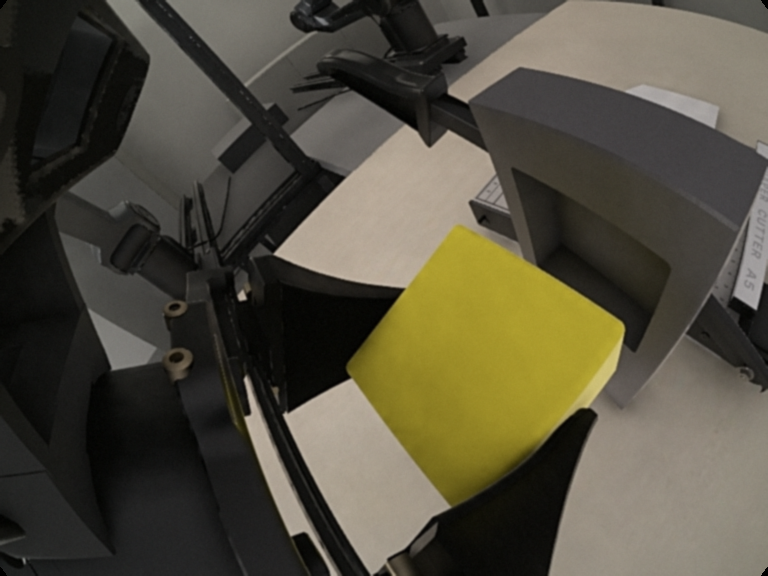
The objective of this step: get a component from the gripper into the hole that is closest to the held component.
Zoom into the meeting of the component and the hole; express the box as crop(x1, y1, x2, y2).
crop(270, 30, 740, 500)
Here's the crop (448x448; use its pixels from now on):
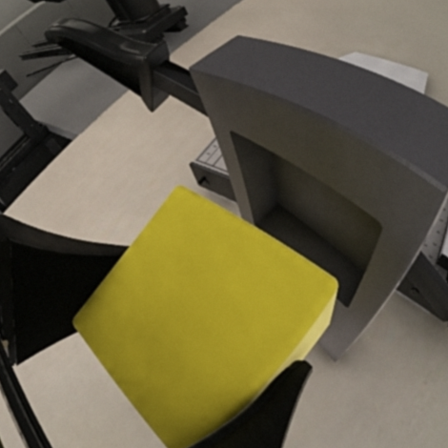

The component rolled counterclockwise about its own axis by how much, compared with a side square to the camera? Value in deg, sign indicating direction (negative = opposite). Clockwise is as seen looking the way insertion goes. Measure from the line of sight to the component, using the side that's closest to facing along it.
19.5

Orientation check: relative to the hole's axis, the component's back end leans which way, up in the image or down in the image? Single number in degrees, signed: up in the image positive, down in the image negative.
-11.1

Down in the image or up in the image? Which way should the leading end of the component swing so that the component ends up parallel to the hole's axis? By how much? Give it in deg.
down, 11.1°

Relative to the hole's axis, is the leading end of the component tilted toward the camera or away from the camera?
toward

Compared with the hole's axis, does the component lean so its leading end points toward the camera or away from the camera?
toward

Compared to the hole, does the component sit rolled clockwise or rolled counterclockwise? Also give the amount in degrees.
clockwise, 1.1°

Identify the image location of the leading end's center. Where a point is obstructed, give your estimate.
[267, 258]

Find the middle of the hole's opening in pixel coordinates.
[300, 225]

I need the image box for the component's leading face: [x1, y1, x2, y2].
[177, 181, 341, 320]

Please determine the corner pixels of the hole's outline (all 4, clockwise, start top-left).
[228, 128], [383, 225], [347, 309], [254, 225]

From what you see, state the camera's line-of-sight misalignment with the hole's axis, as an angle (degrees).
65.3°

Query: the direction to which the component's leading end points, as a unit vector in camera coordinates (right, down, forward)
[0.61, -0.79, -0.10]

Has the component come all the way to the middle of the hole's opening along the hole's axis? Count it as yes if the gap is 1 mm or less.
no

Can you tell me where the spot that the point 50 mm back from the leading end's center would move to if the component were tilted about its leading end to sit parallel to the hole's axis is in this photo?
[161, 349]

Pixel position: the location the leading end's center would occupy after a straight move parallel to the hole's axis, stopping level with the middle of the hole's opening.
[300, 226]
